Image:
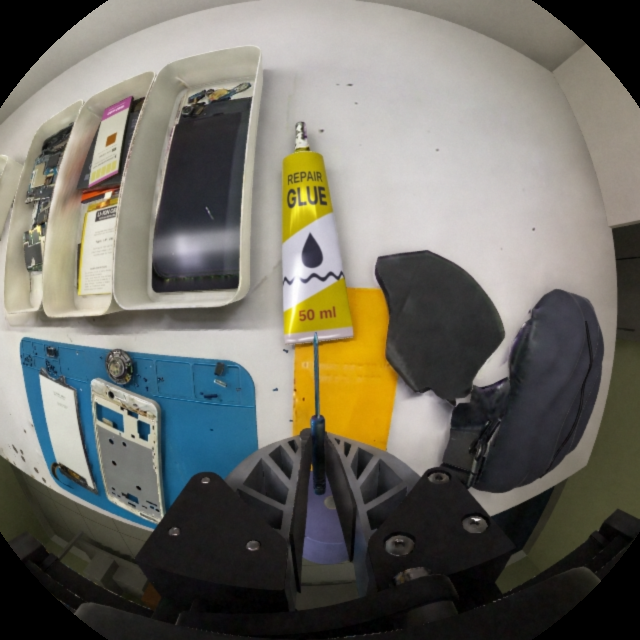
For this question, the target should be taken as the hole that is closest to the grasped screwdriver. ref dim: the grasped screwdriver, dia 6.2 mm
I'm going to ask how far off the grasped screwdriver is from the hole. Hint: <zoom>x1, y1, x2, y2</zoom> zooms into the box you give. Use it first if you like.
<zoom>280, 410, 380, 510</zoom>
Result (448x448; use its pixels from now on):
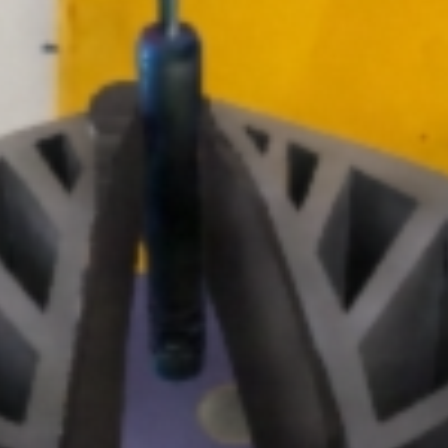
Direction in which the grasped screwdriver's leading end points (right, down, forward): [0.02, 0.98, 0.17]
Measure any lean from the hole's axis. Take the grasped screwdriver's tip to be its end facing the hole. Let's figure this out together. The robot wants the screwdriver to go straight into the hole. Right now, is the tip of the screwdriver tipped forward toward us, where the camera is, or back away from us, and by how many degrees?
Forward toward us, 10 degrees.
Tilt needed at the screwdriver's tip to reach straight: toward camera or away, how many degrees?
Away, 10°
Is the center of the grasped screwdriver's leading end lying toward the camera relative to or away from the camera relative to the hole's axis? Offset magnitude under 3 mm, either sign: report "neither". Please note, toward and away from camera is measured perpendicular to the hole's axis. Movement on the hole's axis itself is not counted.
neither
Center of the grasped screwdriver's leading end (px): (177, 365)
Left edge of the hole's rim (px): (202, 409)
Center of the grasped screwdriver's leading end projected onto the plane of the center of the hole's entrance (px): (174, 402)
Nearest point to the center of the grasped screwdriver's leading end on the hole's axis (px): (241, 377)
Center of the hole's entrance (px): (235, 413)
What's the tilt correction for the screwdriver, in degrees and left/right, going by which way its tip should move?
5° left
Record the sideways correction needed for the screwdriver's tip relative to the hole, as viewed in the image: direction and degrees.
Left, 5°
